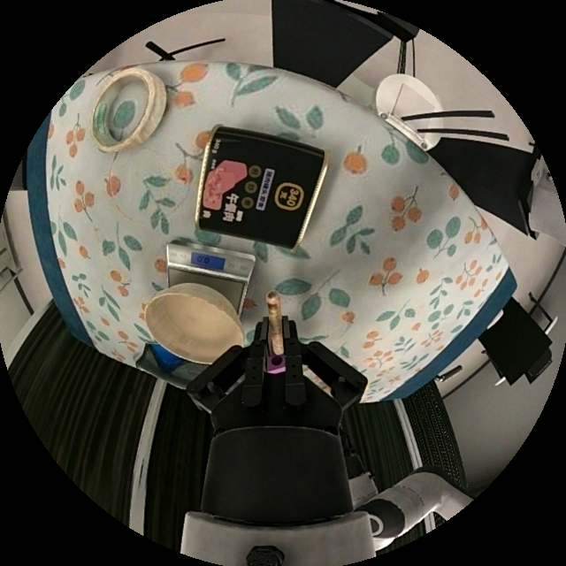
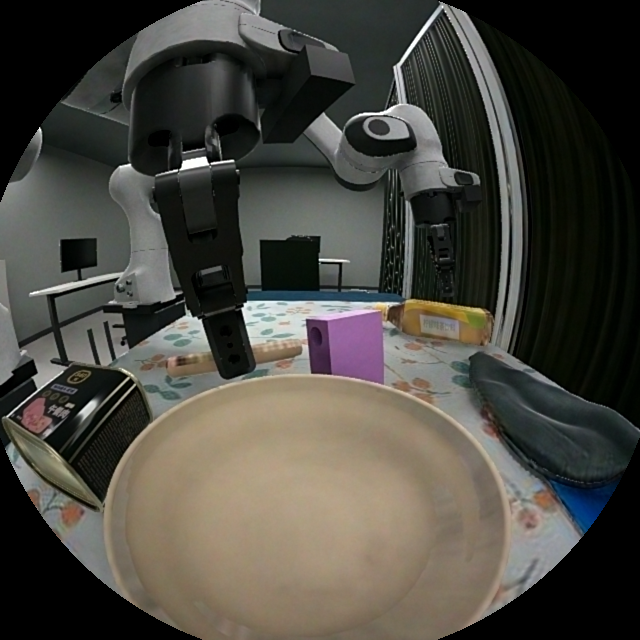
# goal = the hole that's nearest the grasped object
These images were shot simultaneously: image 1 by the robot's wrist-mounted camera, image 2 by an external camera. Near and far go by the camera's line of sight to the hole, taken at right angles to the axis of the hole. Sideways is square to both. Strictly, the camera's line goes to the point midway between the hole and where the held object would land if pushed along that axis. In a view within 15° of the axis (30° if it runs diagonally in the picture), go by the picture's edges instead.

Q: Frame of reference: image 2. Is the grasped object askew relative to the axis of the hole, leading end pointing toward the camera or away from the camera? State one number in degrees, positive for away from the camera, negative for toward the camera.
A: -10
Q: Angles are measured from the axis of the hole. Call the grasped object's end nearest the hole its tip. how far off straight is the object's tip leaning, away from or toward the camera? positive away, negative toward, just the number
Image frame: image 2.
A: -10°
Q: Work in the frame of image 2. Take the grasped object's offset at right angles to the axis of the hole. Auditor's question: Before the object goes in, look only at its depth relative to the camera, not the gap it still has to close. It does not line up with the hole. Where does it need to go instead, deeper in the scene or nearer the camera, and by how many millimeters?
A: Nearer the camera, 8 mm
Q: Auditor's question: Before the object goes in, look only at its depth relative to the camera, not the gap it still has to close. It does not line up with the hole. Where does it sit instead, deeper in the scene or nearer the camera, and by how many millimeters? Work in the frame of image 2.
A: Deeper in the scene, 8 mm
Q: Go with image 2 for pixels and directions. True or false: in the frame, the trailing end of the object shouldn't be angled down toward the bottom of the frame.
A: False
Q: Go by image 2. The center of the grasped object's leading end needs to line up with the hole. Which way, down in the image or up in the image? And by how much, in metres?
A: 0.004 m up
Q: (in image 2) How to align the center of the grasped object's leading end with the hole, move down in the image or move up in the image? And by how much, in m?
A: 0.004 m up
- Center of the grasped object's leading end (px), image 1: [279, 351]
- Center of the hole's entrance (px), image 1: [276, 360]
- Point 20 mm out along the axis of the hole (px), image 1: [272, 351]
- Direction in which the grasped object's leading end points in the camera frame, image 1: [0.05, 0.83, 0.56]
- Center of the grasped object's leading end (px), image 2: [300, 346]
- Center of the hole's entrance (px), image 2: [316, 336]
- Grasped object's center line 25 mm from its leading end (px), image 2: [263, 353]
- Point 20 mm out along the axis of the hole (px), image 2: [289, 342]
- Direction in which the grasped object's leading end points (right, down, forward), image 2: [0.90, -0.13, 0.43]
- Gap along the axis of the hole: 0.009 m
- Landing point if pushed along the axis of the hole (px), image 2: [311, 343]
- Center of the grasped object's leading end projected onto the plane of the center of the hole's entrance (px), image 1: [281, 355]
